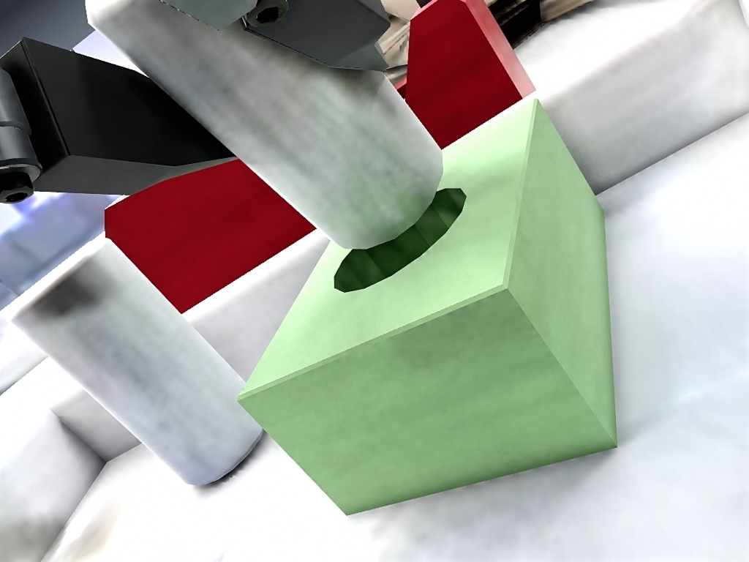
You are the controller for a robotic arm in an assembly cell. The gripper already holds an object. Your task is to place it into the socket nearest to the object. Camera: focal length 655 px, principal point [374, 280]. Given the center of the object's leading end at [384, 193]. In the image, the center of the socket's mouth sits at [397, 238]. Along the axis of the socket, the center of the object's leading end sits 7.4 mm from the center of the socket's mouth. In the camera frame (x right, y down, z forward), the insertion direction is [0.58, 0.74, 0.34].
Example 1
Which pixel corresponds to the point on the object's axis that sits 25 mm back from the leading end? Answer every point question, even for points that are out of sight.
[325, 129]

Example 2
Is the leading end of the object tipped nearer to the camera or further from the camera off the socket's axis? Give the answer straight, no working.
Further

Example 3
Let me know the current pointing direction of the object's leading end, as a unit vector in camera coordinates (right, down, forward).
[0.54, 0.49, 0.69]

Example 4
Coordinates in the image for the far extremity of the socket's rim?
[384, 219]

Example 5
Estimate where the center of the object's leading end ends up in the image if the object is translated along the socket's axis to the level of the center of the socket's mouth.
[401, 216]

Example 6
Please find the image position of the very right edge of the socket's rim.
[463, 189]

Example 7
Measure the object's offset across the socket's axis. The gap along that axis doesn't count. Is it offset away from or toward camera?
Away

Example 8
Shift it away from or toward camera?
Toward
